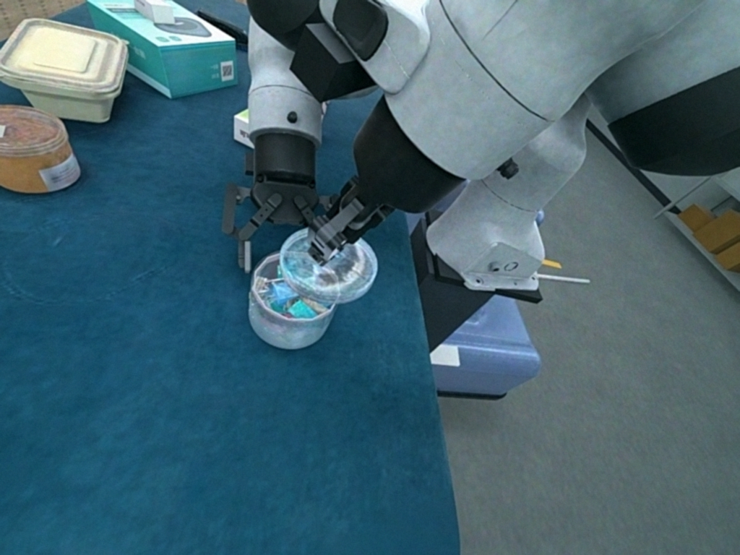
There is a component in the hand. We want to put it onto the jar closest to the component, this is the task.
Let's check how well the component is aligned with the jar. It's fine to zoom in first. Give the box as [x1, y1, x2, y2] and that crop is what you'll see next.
[210, 170, 420, 380]
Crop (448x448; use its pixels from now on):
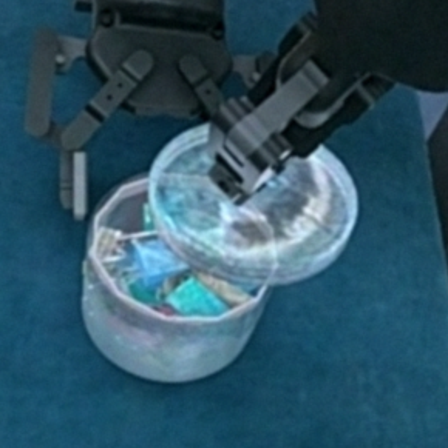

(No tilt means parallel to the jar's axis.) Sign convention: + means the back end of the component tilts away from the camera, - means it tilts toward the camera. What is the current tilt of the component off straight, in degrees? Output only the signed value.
+2

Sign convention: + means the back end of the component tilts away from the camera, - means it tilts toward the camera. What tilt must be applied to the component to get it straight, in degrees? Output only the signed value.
-2

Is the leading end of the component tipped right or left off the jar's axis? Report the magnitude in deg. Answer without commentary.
Right, 6 degrees

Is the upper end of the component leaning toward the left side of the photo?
Yes

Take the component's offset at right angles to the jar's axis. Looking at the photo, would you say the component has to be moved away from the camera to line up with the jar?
No

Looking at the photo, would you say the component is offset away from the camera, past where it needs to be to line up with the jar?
Yes

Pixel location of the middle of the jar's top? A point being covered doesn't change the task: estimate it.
(188, 241)

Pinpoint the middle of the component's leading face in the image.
(253, 204)

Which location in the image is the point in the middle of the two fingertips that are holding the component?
(249, 167)

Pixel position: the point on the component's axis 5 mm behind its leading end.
(254, 197)

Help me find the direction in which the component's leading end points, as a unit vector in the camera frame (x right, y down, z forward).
[-0.22, 0.65, 0.73]

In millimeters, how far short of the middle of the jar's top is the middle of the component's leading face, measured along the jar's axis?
25.9 mm

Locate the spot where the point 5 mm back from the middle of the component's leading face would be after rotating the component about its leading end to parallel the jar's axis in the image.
(255, 198)

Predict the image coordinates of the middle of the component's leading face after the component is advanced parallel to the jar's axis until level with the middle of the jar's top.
(242, 235)
